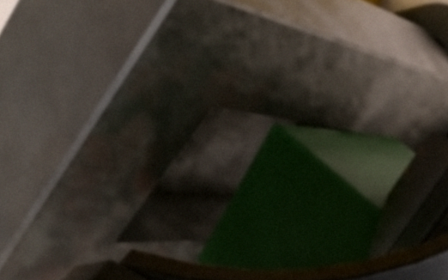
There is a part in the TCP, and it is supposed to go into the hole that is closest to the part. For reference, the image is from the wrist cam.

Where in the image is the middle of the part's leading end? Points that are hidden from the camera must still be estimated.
(303, 192)
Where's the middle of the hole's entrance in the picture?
(249, 183)
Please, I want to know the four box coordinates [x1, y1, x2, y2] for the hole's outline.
[114, 105, 362, 242]
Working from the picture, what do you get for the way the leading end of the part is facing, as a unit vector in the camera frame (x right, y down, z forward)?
[-0.73, -0.62, 0.30]
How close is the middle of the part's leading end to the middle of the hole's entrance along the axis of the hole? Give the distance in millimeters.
9.3 mm
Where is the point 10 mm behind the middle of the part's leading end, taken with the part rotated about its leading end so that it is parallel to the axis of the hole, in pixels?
(338, 234)
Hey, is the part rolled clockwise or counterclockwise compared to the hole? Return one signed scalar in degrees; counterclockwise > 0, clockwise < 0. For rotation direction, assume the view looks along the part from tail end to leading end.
0
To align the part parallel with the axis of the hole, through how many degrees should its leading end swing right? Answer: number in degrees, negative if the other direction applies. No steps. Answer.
+9
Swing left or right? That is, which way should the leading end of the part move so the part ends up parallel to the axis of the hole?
Right
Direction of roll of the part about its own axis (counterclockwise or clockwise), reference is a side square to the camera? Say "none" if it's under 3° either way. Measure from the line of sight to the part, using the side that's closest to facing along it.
Counterclockwise
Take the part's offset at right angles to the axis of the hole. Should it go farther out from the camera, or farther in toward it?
Farther out from the camera, 3.0 mm.
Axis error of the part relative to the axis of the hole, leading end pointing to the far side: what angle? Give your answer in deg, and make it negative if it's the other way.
+1
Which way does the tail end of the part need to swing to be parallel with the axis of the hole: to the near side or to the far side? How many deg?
1° to the far side
